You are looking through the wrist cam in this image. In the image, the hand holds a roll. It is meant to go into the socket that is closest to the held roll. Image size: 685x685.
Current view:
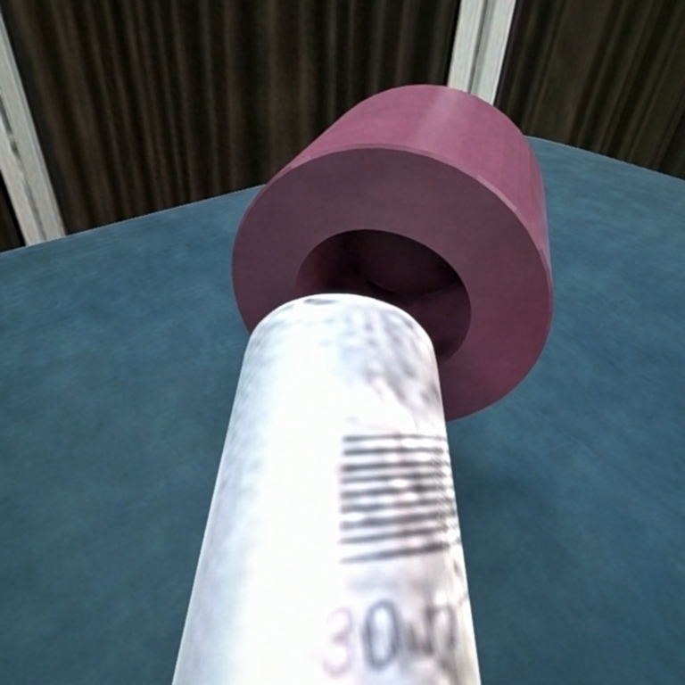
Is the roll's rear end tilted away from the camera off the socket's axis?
yes
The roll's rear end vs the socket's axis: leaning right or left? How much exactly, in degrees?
right, 17°
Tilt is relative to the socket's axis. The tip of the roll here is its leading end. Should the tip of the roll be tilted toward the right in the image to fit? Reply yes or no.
yes
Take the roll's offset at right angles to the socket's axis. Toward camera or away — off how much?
1.7 mm away from the camera.
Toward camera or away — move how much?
1.7 mm toward the camera.
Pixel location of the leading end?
(340,354)
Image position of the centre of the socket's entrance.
(379,310)
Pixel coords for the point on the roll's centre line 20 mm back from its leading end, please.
(336,447)
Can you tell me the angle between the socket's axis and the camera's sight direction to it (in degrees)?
35°
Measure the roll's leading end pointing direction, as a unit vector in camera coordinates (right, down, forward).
[0.03, -0.75, 0.66]
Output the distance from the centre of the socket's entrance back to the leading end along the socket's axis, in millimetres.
16.2 mm
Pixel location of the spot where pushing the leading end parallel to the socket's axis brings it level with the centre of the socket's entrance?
(361,309)
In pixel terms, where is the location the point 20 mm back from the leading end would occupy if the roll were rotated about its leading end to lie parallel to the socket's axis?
(306,428)
